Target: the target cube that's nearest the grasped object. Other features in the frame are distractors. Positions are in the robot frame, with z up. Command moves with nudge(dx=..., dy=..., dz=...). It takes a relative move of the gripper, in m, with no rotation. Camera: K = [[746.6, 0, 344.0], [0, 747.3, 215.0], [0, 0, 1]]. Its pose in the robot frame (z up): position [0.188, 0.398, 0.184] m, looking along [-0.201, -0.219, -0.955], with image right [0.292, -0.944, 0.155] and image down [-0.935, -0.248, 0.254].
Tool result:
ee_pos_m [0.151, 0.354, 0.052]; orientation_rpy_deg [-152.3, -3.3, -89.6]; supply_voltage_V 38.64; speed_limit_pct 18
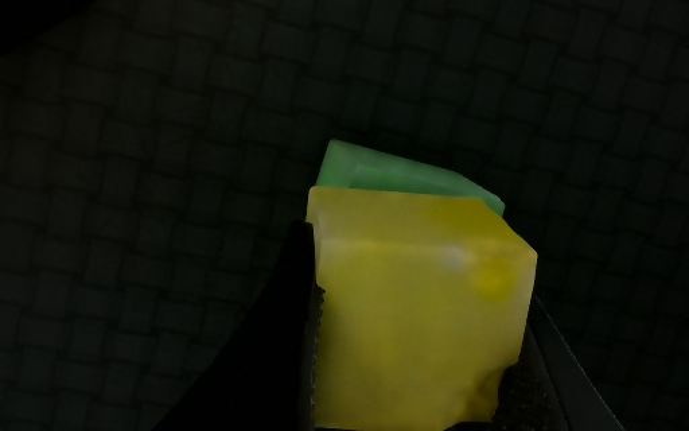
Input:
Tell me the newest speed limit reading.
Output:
18%
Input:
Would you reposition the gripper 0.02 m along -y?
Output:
nudge(dx=0.000, dy=-0.020, dz=0.000)
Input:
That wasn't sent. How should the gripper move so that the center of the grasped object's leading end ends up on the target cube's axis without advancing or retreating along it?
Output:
nudge(dx=0.002, dy=-0.005, dz=0.000)
